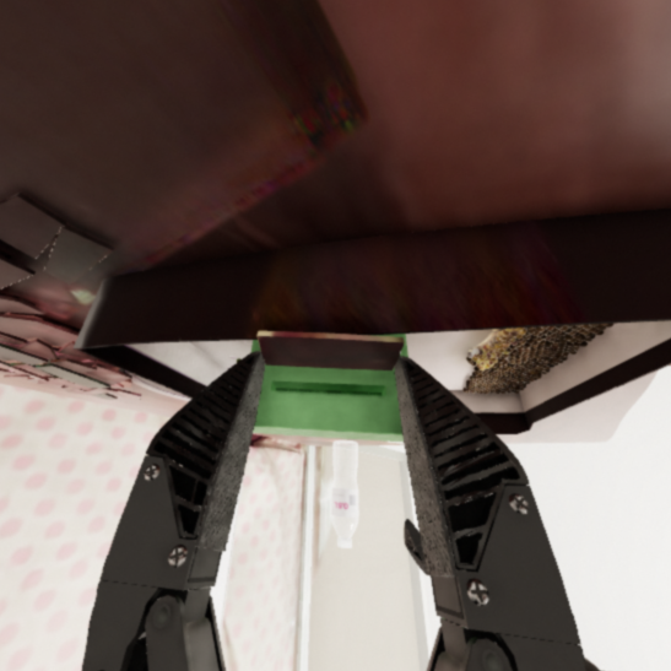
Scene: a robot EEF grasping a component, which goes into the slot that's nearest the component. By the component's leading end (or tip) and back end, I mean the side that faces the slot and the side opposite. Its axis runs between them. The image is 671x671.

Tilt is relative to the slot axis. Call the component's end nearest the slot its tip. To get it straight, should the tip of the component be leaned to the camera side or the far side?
Lean it 10° to the far side.
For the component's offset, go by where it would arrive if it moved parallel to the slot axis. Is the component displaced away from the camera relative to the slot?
Yes
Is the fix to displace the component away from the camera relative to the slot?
No
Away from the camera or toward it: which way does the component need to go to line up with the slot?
toward
